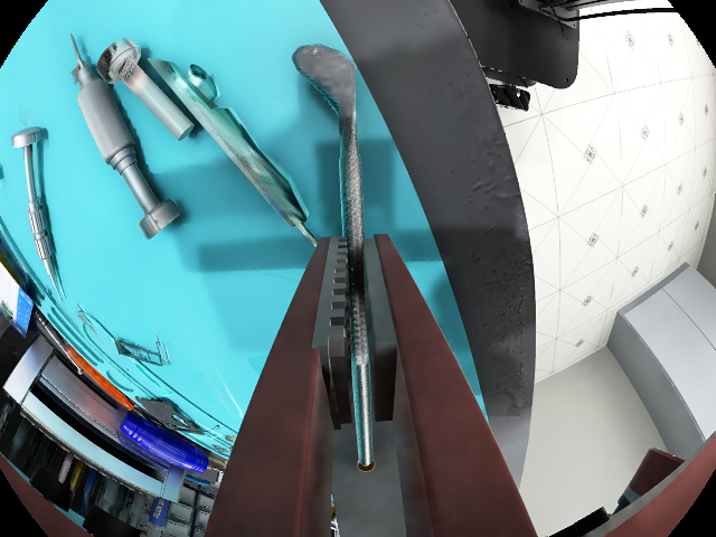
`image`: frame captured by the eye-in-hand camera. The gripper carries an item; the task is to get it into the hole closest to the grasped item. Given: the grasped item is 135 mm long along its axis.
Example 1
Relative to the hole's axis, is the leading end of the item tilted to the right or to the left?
right
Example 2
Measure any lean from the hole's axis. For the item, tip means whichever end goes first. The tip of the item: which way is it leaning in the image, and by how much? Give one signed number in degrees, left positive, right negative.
-2°
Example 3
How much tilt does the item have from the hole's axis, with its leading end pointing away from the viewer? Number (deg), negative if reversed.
-21
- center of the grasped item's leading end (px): [366, 461]
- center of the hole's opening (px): [366, 463]
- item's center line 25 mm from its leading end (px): [363, 413]
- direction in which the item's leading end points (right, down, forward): [0.05, 0.98, 0.21]
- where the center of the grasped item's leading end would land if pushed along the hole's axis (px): [365, 462]
